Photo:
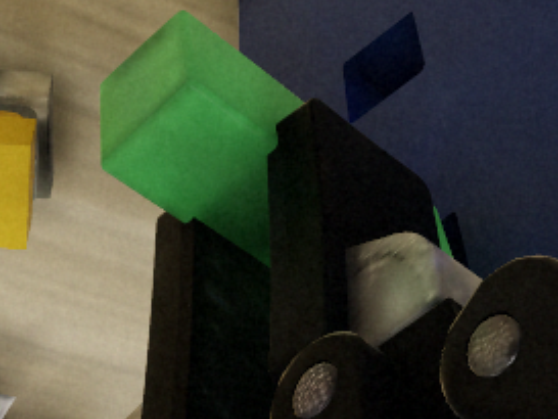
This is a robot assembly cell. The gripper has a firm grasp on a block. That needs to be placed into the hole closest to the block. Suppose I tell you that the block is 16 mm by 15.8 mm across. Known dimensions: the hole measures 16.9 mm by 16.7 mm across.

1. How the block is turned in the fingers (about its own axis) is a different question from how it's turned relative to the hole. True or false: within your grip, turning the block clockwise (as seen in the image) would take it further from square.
False

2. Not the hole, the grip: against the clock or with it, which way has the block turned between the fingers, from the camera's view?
against

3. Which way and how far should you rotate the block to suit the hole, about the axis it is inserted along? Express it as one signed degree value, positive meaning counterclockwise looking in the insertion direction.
-5°

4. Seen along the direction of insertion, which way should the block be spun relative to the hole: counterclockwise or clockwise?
It should be spun clockwise.

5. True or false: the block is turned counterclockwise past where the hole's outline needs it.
True
